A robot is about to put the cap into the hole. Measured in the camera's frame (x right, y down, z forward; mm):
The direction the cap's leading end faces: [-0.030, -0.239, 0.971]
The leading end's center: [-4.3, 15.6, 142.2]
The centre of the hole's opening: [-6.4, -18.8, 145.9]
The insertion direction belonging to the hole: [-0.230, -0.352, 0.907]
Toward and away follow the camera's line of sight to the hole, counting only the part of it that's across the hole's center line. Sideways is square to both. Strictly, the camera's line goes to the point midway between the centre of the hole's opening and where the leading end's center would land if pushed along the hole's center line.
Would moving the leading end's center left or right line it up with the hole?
right
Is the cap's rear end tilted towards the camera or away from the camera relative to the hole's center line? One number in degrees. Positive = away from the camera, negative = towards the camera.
-12
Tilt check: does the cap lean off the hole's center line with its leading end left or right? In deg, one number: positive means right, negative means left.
+7
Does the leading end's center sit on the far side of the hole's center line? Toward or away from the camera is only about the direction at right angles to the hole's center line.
yes
